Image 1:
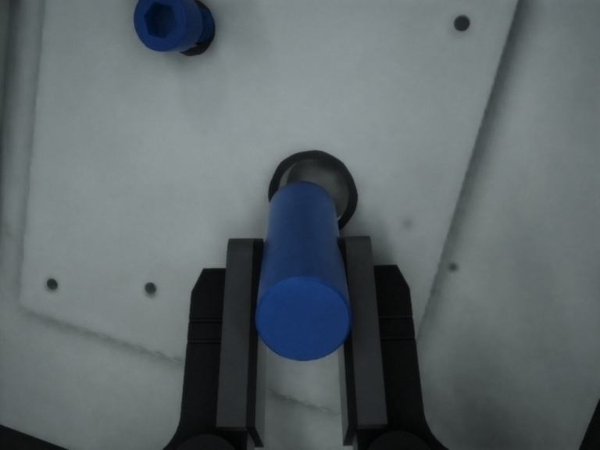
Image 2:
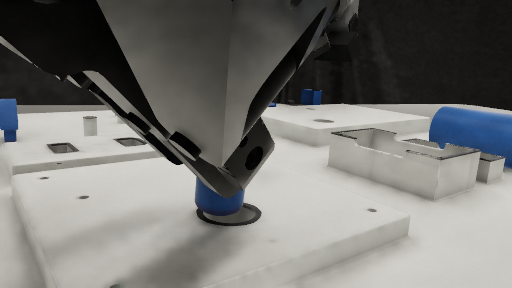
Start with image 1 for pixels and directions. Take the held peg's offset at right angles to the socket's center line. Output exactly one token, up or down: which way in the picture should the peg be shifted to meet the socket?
up

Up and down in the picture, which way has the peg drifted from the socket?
Down

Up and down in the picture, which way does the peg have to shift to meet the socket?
Up

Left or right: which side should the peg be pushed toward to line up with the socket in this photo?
right

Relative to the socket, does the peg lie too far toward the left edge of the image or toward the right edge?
It lies too far toward the left edge.

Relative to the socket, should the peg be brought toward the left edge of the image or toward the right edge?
It should be brought toward the right edge.

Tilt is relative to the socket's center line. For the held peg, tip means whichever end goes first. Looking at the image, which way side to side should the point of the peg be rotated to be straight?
Right

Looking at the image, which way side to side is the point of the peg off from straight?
Left

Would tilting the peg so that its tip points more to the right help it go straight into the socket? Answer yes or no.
yes

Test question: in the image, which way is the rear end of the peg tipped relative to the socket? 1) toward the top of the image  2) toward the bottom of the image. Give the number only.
2

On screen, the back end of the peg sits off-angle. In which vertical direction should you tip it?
Up
